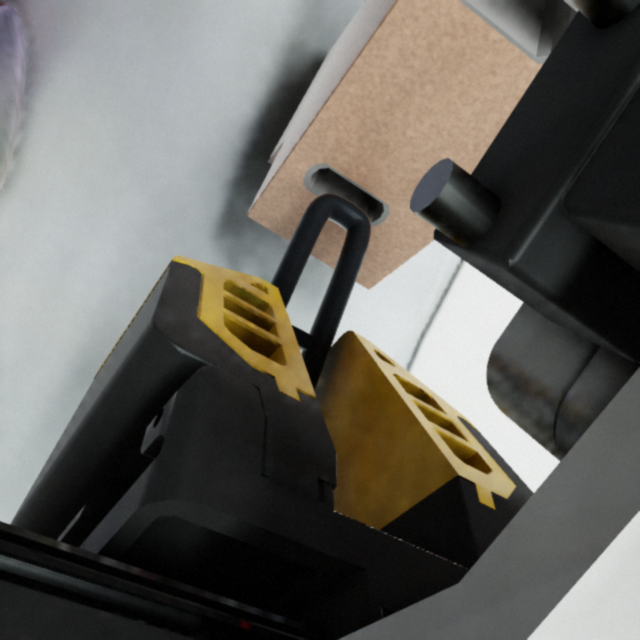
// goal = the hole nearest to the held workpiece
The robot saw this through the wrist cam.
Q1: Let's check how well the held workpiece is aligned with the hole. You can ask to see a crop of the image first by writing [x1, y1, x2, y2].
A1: [170, 100, 470, 400]
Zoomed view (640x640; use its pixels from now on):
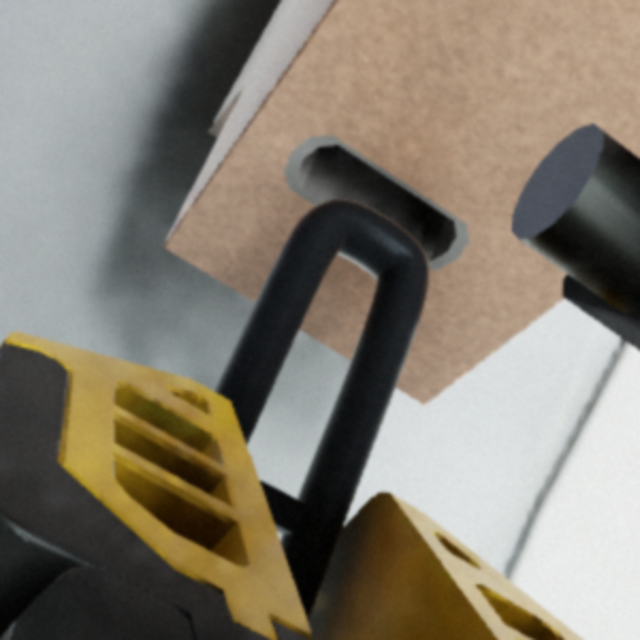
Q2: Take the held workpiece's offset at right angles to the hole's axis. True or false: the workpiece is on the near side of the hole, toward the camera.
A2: True
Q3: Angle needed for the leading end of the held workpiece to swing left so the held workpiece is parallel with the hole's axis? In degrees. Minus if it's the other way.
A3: 1
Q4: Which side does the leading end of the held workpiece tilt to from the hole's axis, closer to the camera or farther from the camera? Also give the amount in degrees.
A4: 13° closer
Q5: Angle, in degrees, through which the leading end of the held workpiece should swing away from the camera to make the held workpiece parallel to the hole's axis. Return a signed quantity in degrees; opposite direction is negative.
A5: 13
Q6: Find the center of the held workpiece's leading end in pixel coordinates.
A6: (378, 219)
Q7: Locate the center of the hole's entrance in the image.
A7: (376, 206)
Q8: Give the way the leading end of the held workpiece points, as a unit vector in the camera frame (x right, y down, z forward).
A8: [0.36, -0.88, 0.32]
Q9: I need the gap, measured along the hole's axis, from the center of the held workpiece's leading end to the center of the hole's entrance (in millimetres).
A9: 4
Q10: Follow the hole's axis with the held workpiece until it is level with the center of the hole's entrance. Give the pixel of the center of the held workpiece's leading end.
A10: (385, 199)
